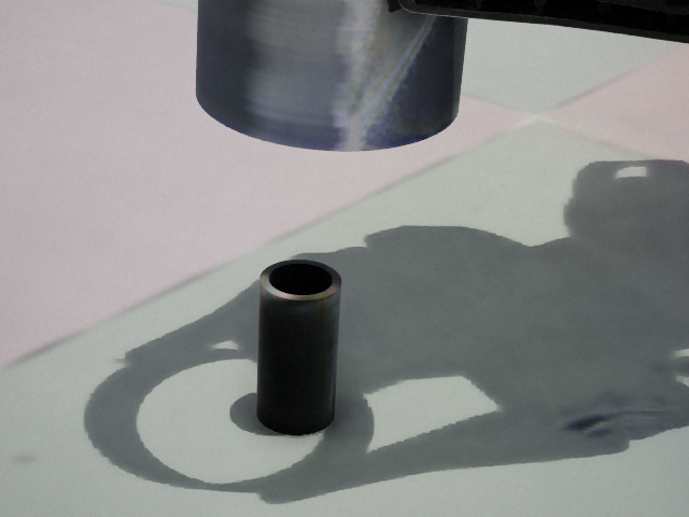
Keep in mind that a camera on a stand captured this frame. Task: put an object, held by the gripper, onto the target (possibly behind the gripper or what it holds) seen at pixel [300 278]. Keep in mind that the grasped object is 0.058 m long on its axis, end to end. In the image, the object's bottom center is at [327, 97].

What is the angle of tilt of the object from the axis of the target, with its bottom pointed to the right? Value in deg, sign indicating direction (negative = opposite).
-1
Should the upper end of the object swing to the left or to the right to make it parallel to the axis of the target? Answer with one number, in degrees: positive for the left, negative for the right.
1
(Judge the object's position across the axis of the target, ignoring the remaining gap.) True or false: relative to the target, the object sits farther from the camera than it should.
False
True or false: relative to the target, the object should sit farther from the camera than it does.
True
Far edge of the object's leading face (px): [328, 50]
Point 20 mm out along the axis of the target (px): [303, 197]
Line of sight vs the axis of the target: 60 degrees
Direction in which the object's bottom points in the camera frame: [-0.07, 0.88, 0.47]
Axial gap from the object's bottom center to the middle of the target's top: 4.46 cm
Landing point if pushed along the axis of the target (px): [318, 286]
